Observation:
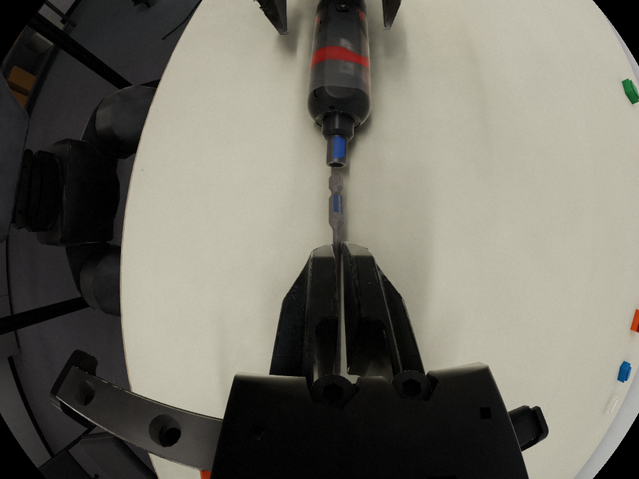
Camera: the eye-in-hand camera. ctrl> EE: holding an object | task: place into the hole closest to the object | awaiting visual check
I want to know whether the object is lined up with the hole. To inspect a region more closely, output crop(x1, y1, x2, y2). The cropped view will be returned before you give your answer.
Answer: crop(280, 130, 380, 230)
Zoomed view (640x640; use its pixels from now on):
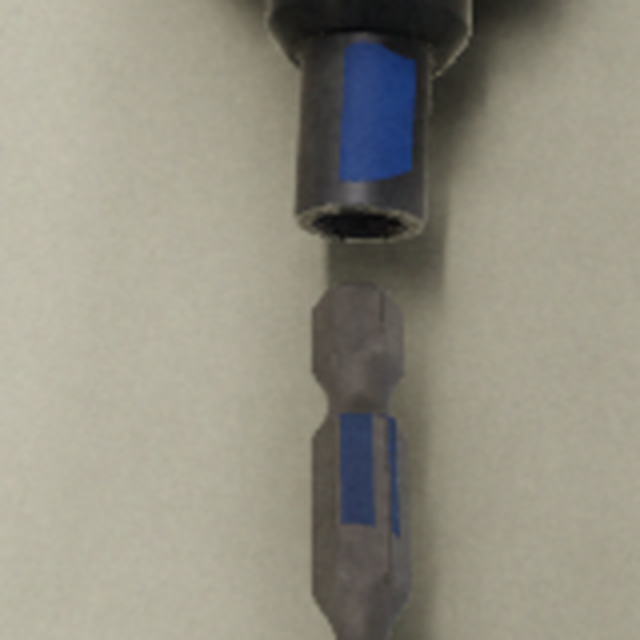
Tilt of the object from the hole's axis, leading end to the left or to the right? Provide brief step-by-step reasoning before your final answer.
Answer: Leading end at (356, 300)
20 mm back along its center line: (360, 527)
If it were straight, that would be at (343, 556)
The difference has a component of 15.3 px to the right
At about 13.63 px/mm, that's 15.3 / 13.63 = 1.1 mm
Its rear end leans asin(1.1 / 20) = 3° that way, so its leading end points to the left
=> Left
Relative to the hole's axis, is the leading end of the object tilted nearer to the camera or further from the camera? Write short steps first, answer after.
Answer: If it were straight, the object would be seen about 76° from end-on
It's seen about 54° from end-on
Its rear end leans 76 - 54 = 22° nearer to the camera, so its leading end points further from the camera
=> Further
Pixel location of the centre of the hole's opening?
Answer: (359, 225)
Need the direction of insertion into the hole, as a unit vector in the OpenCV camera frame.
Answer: [0.06, -1.00, -0.02]
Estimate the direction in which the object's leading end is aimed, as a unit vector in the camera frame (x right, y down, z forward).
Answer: [0.02, -0.93, 0.37]
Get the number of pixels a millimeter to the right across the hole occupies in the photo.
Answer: 12.8
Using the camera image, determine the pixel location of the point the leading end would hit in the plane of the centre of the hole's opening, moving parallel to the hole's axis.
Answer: (360, 223)
